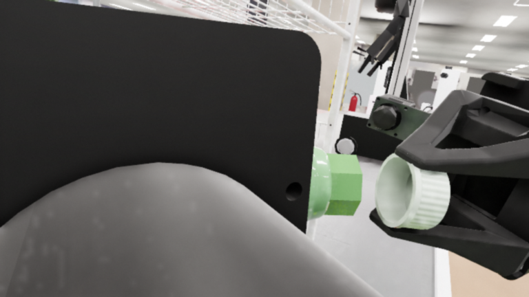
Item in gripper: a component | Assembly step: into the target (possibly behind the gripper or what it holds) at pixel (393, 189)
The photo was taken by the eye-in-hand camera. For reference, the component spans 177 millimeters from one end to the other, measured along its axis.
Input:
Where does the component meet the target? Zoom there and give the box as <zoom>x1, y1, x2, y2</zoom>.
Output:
<zoom>300, 130, 450, 280</zoom>
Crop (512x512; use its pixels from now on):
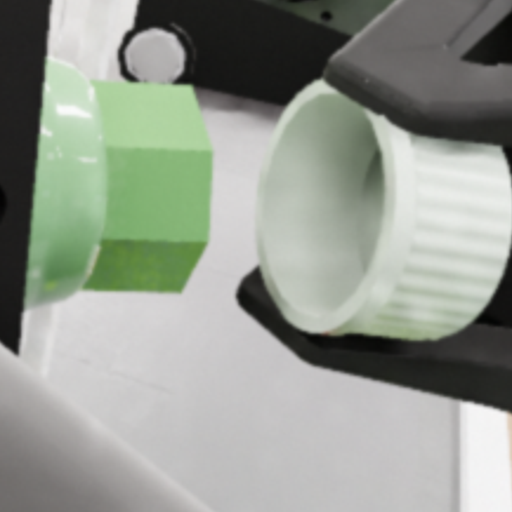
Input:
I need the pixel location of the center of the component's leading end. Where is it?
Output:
(170, 184)
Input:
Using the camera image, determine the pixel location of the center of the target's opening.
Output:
(319, 203)
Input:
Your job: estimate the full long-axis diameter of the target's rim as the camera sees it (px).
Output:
225
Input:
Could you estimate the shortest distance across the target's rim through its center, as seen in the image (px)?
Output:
121
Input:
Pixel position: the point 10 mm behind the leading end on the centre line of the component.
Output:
(92, 181)
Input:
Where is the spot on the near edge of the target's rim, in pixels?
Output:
(386, 211)
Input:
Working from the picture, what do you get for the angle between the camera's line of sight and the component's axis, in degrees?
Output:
69
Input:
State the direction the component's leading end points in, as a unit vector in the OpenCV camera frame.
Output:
[0.99, 0.05, 0.12]
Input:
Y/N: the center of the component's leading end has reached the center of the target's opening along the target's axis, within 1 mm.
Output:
no
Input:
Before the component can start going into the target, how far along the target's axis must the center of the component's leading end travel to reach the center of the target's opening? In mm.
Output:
19.7 mm
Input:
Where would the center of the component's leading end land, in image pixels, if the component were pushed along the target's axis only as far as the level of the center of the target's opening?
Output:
(317, 202)
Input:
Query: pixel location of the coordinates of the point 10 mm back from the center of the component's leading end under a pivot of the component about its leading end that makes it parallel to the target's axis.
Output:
(93, 175)
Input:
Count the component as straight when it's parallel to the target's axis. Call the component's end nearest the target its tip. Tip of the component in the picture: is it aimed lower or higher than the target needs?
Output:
higher
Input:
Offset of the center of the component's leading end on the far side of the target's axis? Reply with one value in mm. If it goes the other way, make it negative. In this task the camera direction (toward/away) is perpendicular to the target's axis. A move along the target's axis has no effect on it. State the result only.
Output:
0.5
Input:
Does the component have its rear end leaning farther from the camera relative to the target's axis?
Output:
yes
